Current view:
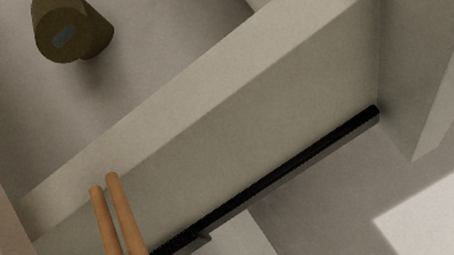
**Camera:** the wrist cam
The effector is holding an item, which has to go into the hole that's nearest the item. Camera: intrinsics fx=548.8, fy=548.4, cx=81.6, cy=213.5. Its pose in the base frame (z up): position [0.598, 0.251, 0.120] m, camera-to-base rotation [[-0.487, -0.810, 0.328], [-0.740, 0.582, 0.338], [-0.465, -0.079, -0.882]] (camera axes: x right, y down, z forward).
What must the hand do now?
Move the item 2.1 mm nearer to the camera. Then slide it straight in.

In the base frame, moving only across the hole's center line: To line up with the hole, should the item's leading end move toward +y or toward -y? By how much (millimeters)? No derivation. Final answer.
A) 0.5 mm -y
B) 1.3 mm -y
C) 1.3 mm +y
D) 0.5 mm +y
B

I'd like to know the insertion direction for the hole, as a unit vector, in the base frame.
[0.81, 0.00, -0.58]

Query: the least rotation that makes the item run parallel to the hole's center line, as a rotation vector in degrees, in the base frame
[-1, 1, -1]
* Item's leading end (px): (102, 182)
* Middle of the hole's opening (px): (63, 36)
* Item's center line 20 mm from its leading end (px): (114, 218)
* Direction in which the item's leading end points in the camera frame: [-0.15, -0.61, 0.78]
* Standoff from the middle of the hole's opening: 134.3 mm
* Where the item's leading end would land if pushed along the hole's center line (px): (64, 40)
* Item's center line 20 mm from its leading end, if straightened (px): (112, 218)
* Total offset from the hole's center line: 2.1 mm
